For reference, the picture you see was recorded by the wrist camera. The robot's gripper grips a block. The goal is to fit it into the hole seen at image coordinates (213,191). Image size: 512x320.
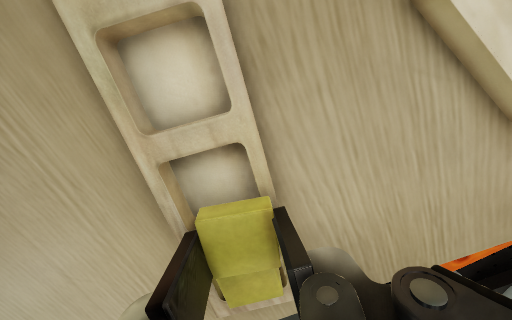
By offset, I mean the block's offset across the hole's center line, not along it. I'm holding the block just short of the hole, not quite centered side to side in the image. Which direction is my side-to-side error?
Rightward.

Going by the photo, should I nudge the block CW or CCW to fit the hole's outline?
Nudge it 6° CCW.

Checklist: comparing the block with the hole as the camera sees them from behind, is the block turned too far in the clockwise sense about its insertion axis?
Yes

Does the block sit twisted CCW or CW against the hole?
It sits twisted 6° CW.

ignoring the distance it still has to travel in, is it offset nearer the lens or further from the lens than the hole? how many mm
further from the lens, 15.6 mm

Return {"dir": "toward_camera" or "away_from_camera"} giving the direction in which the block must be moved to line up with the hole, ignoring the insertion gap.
{"dir": "toward_camera"}

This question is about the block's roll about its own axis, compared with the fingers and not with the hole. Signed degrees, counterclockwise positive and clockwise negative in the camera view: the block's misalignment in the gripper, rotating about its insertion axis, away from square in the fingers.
-6°
